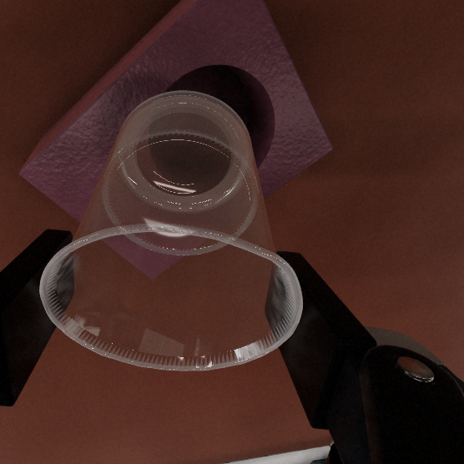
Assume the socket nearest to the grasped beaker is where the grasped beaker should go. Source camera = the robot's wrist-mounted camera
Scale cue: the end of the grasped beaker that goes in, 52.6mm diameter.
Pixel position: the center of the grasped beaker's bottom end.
(183, 156)
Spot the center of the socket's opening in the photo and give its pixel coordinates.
(212, 137)
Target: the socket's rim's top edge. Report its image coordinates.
(218, 64)
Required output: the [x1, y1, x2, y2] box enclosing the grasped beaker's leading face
[118, 89, 250, 206]
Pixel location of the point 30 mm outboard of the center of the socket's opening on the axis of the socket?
(236, 163)
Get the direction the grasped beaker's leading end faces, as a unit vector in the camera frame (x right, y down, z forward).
[0.07, -0.69, 0.72]
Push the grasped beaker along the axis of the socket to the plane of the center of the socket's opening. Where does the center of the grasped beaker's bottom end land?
(180, 149)
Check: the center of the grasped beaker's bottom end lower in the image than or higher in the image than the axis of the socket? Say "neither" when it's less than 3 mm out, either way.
lower
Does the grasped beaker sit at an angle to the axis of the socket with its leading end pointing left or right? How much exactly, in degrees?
right, 13 deg
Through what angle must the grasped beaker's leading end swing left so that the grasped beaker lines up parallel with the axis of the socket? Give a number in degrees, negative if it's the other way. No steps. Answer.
13
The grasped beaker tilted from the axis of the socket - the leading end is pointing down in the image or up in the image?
up
